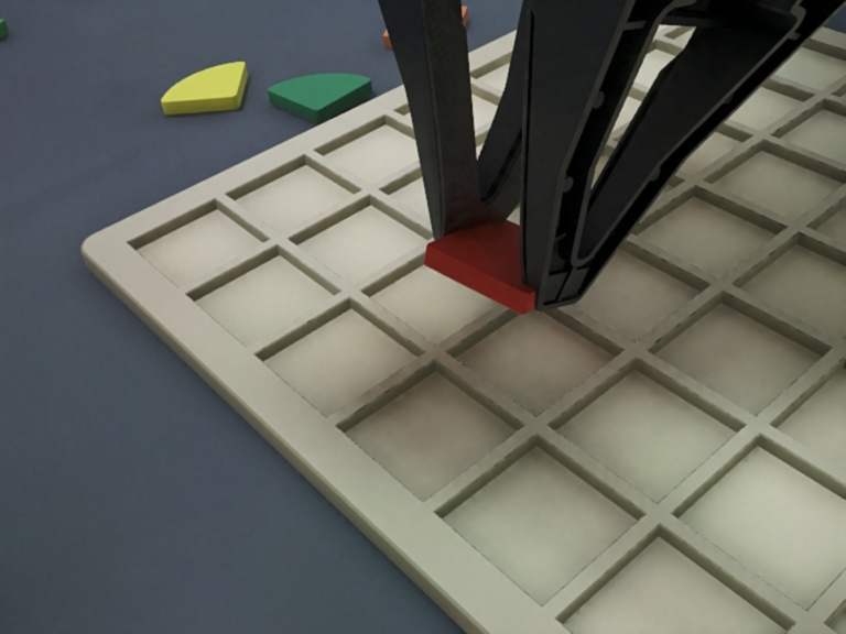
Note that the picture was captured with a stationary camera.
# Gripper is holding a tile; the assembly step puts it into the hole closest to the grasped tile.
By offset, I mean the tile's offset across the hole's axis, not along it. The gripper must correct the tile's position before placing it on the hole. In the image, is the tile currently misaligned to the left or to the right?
To the left
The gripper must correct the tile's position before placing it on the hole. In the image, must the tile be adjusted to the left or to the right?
To the right
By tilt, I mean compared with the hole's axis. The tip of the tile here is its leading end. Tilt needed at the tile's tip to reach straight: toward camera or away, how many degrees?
Away, 12°
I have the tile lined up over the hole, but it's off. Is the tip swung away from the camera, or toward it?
Toward the camera.
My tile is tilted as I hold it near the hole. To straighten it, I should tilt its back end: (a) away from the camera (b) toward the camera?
b
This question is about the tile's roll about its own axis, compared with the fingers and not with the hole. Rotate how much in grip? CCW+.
-11°
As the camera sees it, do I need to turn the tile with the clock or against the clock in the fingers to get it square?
with
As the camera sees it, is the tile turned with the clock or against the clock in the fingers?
against
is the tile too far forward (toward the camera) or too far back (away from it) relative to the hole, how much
too far back, 6.4 mm
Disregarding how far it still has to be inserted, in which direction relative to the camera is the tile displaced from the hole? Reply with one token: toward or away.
away
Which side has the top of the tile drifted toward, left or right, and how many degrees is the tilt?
Right, 12°
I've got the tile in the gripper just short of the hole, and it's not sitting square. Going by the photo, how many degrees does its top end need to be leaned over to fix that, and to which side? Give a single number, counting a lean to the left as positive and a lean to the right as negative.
12°
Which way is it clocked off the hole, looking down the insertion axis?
Counterclockwise
